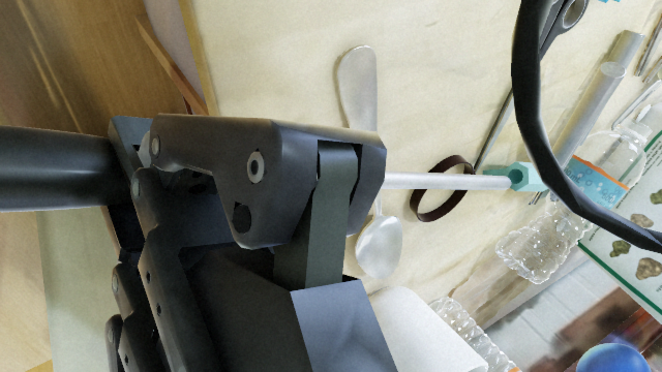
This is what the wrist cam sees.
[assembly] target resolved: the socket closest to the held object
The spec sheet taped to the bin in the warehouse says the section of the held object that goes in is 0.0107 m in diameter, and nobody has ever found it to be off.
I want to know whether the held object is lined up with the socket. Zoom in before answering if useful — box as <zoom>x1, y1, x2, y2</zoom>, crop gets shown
<zoom>470, 130, 580, 240</zoom>
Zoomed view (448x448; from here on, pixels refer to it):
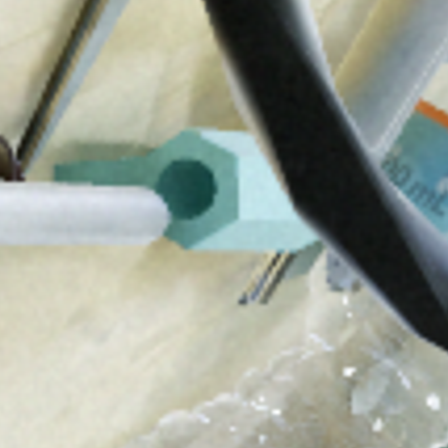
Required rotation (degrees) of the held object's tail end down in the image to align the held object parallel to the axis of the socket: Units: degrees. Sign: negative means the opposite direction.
-0.1
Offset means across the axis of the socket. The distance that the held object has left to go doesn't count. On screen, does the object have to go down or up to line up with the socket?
Up
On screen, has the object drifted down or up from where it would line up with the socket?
Down
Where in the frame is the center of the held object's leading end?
(147, 216)
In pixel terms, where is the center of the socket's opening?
(186, 189)
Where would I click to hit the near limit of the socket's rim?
(216, 190)
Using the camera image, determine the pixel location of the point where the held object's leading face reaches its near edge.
(172, 217)
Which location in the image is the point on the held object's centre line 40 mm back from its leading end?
(29, 213)
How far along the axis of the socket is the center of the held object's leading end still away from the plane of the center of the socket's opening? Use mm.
15 mm
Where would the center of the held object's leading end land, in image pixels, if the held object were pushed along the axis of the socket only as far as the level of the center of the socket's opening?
(184, 217)
